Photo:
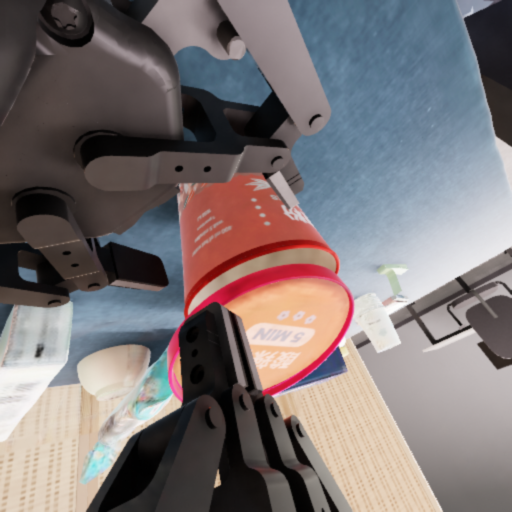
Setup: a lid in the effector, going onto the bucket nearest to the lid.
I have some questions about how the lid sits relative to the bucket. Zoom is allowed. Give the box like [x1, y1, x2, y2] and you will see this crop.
[130, 120, 440, 430]
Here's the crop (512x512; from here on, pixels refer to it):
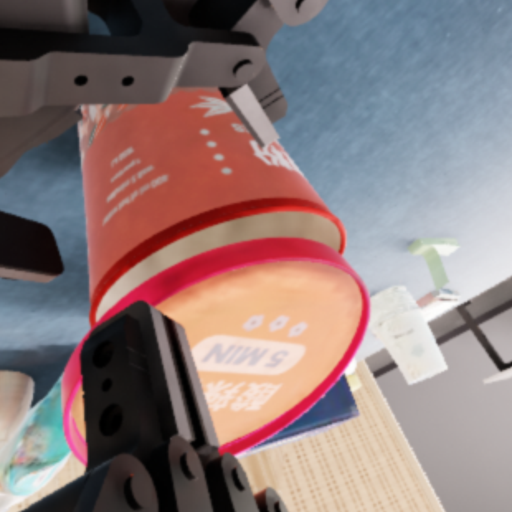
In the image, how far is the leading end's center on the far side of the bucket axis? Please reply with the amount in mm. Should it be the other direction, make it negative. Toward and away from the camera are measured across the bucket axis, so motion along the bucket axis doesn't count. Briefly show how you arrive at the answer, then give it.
Leading end at [220, 354], bucket at [225, 293]
Gap along the axis ≈ 23.6 mm
Pushed straight on, it lands at [202, 302]
Its miss has a component of 0.8 px away from the camera
Scale that way ≈ 0.96 px/mm
Offset = 0.8 / 0.96 = 0.8 mm
Answer: 0.8
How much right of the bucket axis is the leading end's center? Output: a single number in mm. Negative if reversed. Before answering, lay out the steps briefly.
Leading end at [220, 354], bucket at [225, 293]
Gap along the axis ≈ 23.6 mm
Pushed straight on, it lands at [202, 302]
Its miss has a component of 24.3 px left
Scale that way ≈ 2.37 px/mm
Offset = 24.3 / 2.37 = 10.3 mm
Answer: -10.3
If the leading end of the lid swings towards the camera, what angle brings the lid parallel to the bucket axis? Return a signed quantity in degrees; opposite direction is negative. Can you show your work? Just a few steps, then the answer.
If it were straight, the lid would be seen about 73° from end-on
It's seen about 59° from end-on
Its rear end leans 73 - 59 = 14° towards the camera, so its leading end points away from the camera
Answer: 14
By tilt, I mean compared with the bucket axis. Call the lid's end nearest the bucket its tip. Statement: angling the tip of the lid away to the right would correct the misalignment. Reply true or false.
true
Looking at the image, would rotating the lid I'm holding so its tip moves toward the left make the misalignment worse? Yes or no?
Yes
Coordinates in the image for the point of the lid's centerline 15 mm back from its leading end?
[235, 388]
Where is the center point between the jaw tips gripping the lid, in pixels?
[138, 348]
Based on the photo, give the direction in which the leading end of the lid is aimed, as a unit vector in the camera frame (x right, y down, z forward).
[-0.34, -0.61, 0.72]
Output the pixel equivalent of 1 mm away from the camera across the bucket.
1.0
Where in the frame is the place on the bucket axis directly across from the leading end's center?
[245, 345]
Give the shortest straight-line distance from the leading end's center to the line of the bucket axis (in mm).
10.3 mm
